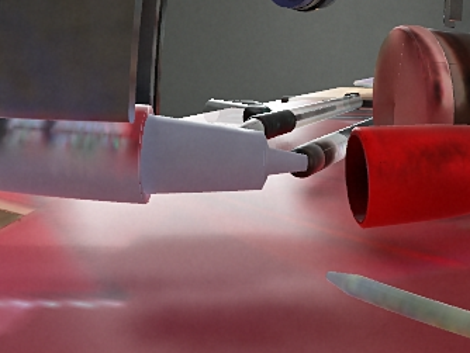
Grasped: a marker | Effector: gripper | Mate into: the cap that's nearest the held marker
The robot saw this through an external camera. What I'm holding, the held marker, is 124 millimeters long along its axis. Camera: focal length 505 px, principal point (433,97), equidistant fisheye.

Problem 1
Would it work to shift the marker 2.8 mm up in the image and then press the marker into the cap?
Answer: Not yet. That move goes the wrong way. Tilt the marker's rear end 4.8° down in the image, pivoting on its leading end. Shift the marker 2.8 mm down in the image. Then push it straight in.
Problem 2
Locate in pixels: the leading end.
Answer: (306,162)
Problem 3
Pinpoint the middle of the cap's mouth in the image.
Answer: (356,178)
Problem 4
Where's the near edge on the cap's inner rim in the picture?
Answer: (368,178)
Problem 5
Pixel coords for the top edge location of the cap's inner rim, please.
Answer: (353,134)
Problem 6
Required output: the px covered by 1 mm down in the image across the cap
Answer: 6.3
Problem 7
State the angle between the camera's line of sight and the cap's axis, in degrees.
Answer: 75.4°
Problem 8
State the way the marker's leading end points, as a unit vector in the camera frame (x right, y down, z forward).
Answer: [0.92, 0.07, 0.38]
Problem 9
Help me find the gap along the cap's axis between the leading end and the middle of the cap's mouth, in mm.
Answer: 7.8 mm
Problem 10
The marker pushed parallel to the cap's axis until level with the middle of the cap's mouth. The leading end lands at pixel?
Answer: (355,160)
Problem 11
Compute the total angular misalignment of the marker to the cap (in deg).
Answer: 4.8°
